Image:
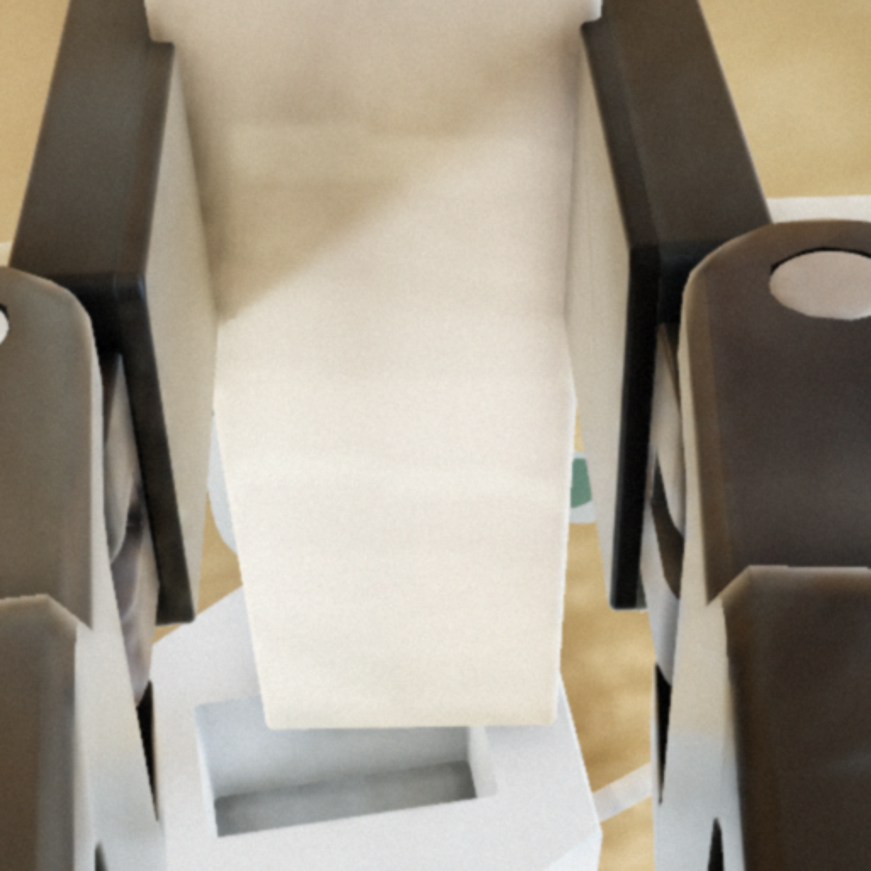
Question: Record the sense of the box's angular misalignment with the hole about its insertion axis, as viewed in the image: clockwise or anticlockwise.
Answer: clockwise

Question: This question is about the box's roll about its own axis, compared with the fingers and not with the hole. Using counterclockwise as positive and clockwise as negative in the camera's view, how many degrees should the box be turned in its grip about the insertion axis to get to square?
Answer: +2°

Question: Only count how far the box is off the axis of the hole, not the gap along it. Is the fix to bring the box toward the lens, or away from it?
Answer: Toward the lens, 1.5 mm.

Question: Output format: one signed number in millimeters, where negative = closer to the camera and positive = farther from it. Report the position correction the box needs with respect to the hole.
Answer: -1.5

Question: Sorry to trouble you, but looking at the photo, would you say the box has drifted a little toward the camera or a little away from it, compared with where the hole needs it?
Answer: away

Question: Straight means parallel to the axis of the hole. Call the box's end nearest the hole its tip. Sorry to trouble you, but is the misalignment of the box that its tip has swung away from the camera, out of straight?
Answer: No

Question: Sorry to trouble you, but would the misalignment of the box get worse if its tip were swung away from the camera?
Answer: No

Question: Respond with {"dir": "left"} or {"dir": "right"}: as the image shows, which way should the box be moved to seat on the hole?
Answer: {"dir": "left"}
